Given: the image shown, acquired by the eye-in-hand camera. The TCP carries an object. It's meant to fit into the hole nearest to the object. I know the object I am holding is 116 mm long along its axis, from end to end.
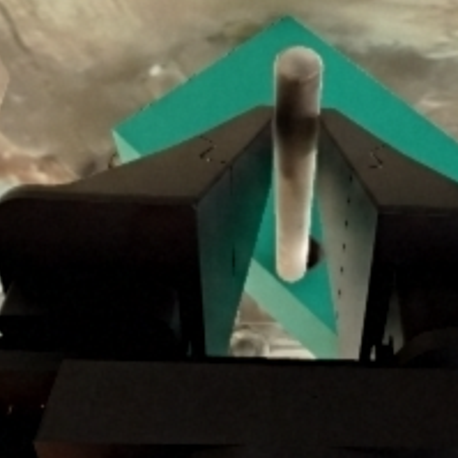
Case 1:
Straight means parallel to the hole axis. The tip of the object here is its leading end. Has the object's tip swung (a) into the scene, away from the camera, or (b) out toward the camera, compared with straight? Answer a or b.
a

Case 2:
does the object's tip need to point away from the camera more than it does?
no

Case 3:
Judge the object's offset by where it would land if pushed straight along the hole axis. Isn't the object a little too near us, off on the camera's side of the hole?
Yes

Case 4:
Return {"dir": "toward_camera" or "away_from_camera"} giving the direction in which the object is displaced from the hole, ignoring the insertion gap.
{"dir": "toward_camera"}

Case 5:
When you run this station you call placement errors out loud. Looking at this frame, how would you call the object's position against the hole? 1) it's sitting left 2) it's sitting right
1

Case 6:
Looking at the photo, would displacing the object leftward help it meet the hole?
No

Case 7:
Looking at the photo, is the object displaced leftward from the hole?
Yes
